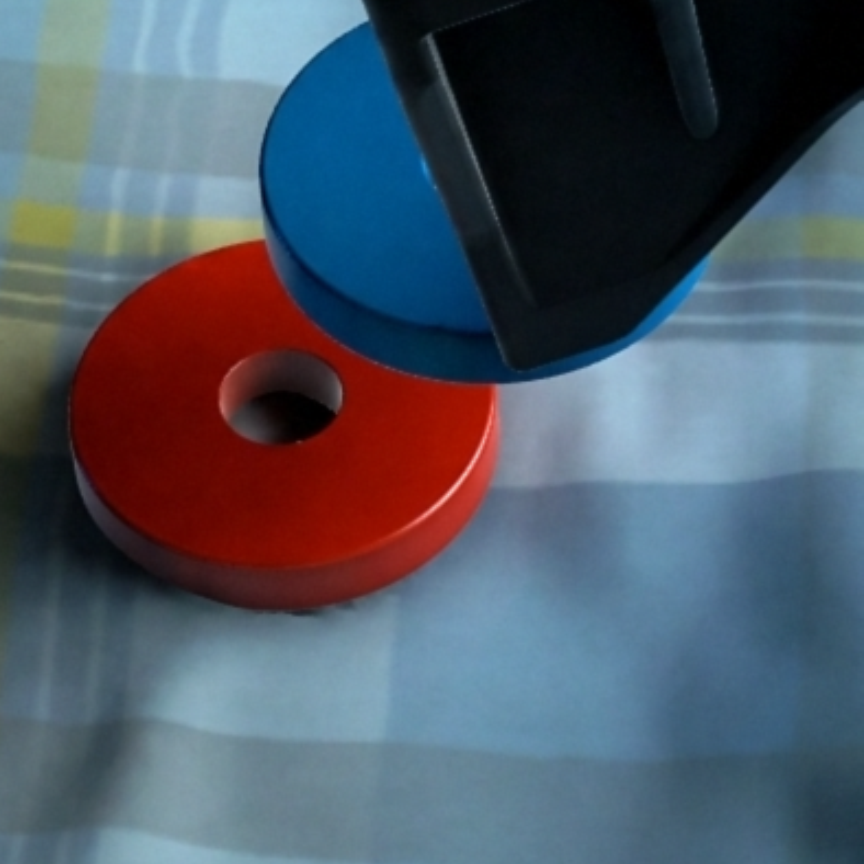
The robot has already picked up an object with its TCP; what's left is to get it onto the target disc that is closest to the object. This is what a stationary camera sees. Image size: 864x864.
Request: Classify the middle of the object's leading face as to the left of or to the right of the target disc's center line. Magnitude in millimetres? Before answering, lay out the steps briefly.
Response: Bottom at (490, 210), target disc at (281, 395)
Gap along the axis ≈ 29.4 mm
Pushed straight on, it lands at (501, 398)
Its miss has a component of 219.6 px to the right
Scale that way ≈ 9.61 px/mm
Offset = 219.6 / 9.61 = 22.9 mm
=> 22.9 mm right
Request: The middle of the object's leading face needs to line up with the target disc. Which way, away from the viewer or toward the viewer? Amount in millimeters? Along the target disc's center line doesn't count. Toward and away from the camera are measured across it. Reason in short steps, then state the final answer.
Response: Bottom at (490, 210), target disc at (281, 395)
Gap along the axis ≈ 29.4 mm
Pushed straight on, it lands at (501, 398)
Its miss has a component of 22.3 px toward the viewer
Scale that way ≈ 7.41 px/mm
Offset = 22.3 / 7.41 = 3.0 mm
=> 3.0 mm away
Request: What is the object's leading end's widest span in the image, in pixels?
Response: 455
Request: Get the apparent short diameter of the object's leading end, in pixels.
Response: 342
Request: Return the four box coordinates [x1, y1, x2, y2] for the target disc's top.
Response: [69, 233, 498, 567]
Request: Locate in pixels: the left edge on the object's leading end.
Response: (263, 229)
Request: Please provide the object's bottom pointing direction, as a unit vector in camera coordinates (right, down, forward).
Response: [0.08, 0.62, 0.78]
